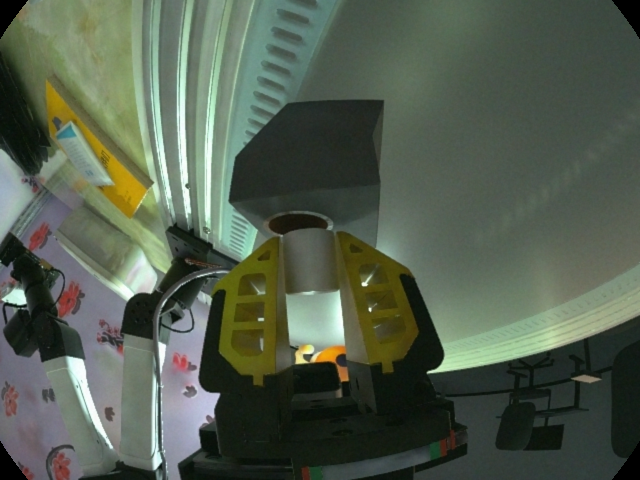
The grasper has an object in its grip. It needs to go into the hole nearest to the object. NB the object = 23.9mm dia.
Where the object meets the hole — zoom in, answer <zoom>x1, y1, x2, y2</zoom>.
<zoom>230, 180, 370, 320</zoom>
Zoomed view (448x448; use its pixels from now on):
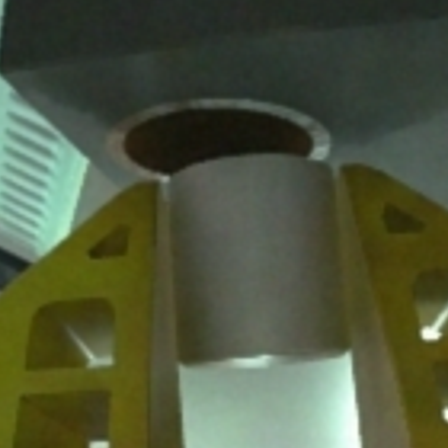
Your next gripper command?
Swing the object's back end 4 degrees left and 5 degrees to the near side, pivoting on its leading end. Move the object 4.6 mm left. Then push it straight in.
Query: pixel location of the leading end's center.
(250, 180)
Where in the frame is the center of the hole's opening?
(218, 148)
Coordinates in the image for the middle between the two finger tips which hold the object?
(251, 189)
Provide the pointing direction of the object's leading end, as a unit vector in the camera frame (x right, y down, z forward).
[-0.09, -0.96, 0.25]
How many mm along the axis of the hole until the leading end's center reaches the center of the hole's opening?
5.0 mm
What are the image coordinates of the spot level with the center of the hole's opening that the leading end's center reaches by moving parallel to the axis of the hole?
(250, 148)
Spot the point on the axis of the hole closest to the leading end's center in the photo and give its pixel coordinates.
(218, 180)
